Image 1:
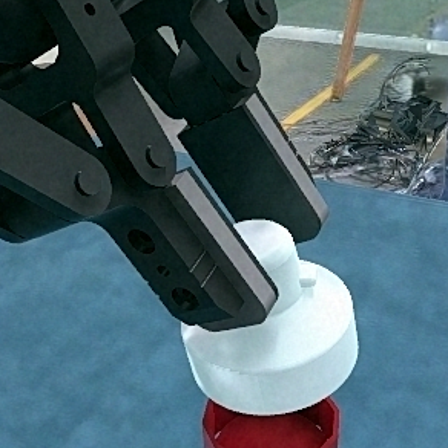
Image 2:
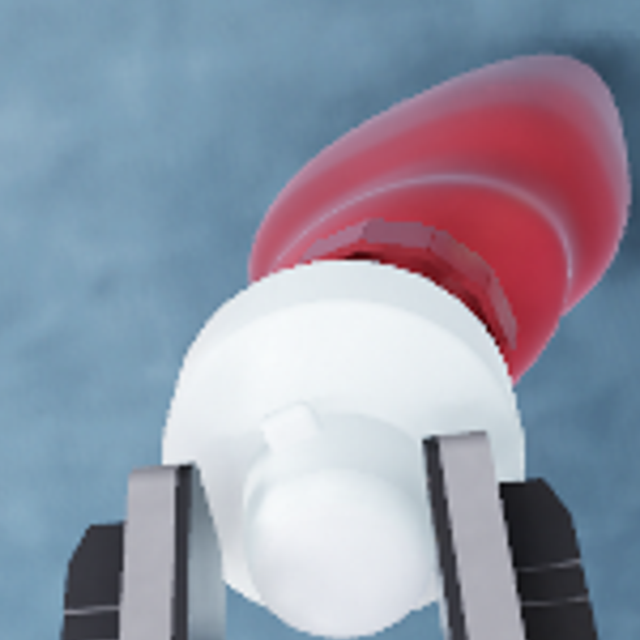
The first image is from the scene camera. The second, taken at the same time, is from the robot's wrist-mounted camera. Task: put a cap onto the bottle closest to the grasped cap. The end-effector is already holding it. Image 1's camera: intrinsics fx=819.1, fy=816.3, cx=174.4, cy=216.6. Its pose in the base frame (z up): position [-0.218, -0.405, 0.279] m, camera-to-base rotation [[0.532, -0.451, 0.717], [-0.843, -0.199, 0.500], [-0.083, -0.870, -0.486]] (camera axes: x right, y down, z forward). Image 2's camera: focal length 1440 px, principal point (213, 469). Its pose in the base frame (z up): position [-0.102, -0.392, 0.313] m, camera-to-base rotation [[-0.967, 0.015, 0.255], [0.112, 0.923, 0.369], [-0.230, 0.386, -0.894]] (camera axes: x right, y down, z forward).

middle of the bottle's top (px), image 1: (270, 415)
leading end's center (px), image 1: (273, 353)
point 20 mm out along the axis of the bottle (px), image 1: (268, 356)
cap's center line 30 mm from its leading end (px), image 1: (253, 259)
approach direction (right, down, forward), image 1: [0.08, 0.87, 0.49]
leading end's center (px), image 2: (342, 419)
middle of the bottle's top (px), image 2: (378, 371)
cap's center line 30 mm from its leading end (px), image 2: (339, 540)
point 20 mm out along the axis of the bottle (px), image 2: (357, 423)
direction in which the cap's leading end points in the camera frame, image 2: [0.09, -0.46, 0.88]
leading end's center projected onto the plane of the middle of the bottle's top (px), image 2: (364, 368)
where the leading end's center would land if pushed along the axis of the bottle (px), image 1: (275, 412)
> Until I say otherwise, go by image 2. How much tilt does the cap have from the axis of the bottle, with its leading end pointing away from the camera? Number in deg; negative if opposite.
-1.3
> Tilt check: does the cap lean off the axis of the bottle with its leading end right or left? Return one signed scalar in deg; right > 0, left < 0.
-9.0
